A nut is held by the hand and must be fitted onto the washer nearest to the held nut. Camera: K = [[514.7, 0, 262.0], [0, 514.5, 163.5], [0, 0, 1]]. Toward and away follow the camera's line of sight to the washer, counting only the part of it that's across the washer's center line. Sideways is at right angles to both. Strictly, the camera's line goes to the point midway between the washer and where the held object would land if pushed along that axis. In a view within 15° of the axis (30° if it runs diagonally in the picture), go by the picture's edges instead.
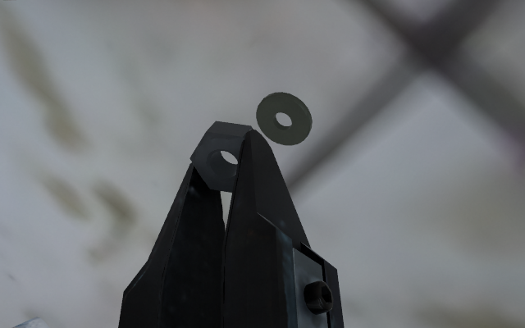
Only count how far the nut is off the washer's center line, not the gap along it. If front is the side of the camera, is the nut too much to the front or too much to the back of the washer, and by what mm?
Too much to the front, 0.9 mm.
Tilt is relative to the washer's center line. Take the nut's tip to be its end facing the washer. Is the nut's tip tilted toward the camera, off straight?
No.
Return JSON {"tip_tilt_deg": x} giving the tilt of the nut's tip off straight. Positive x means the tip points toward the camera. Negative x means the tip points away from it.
{"tip_tilt_deg": -10}
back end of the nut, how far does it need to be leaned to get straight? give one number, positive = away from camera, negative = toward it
+10°
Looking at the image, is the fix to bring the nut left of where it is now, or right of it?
The fix is to bring it right.
